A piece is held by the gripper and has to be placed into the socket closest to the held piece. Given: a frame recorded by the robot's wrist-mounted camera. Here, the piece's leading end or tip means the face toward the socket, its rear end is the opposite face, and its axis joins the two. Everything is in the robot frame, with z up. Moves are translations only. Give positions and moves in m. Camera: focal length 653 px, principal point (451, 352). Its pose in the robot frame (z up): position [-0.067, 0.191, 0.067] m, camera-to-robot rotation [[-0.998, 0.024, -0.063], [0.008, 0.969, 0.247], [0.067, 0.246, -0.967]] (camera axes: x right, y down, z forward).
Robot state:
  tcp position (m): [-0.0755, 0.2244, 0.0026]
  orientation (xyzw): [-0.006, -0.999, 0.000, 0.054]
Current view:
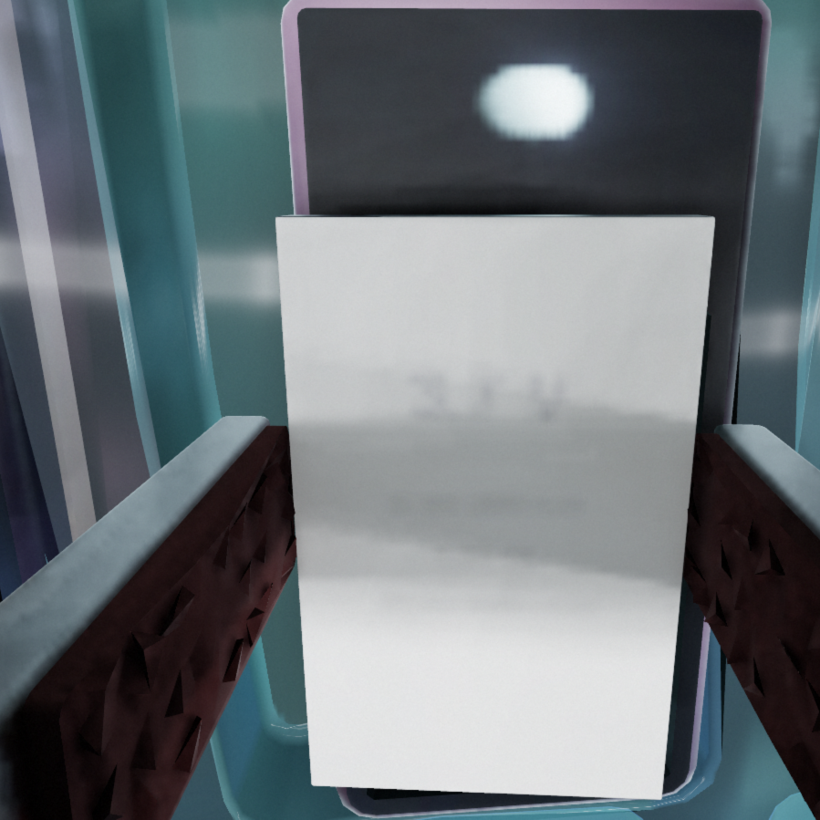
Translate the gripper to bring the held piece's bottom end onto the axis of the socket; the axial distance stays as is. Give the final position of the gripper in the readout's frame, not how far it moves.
[-0.0812, 0.2364, 0.0026]
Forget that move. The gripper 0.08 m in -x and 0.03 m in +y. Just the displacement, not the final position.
[-0.0800, 0.0300, 0.0000]
